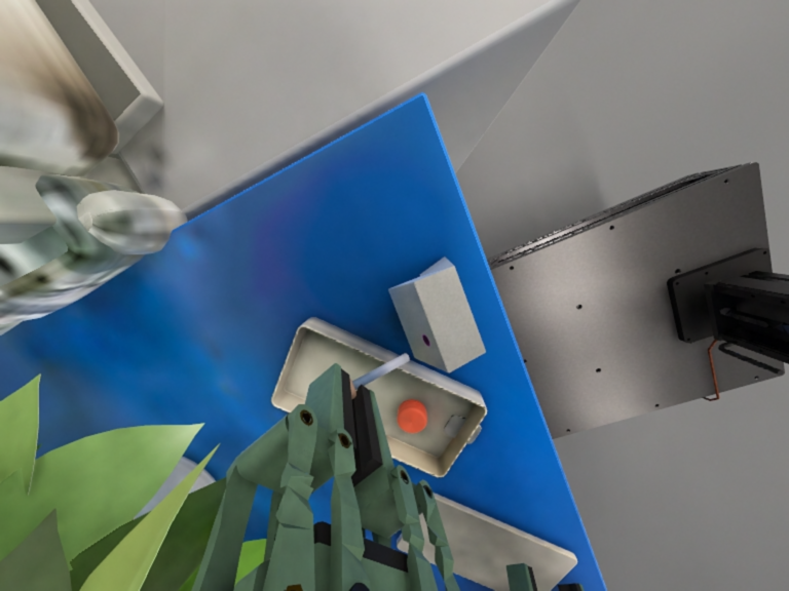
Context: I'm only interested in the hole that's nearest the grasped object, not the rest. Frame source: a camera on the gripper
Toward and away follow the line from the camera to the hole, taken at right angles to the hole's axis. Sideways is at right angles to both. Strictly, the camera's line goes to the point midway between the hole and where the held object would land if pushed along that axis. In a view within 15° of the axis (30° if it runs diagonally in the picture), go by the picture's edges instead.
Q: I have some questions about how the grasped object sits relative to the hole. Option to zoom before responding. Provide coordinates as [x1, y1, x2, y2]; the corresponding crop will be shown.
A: [340, 300, 450, 410]
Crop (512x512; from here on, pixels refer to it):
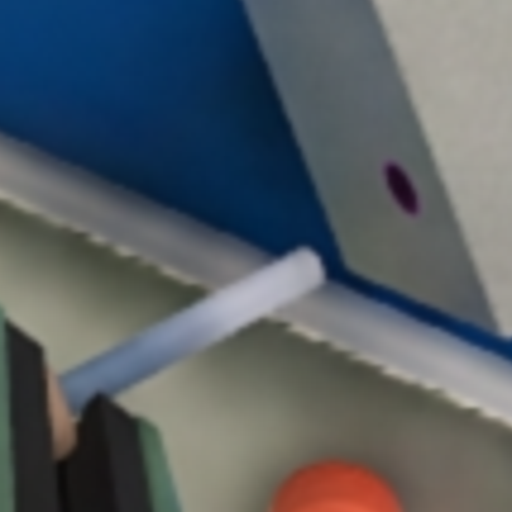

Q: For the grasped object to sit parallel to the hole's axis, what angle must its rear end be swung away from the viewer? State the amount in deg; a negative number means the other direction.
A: -1

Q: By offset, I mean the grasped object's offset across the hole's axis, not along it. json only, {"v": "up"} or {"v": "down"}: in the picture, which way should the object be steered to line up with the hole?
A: {"v": "up"}

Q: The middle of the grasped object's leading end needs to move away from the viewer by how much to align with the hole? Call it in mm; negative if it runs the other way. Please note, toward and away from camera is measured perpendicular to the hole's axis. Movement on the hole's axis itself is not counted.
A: -14.9
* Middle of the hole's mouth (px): [401, 188]
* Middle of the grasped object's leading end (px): [317, 263]
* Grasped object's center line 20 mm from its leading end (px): [197, 325]
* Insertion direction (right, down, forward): [0.88, -0.36, 0.32]
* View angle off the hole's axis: 69°
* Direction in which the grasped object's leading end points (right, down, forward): [0.88, -0.37, 0.31]
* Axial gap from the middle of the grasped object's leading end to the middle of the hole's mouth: 11.7 mm
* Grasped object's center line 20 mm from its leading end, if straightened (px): [197, 324]
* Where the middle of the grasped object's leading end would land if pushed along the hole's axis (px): [384, 230]
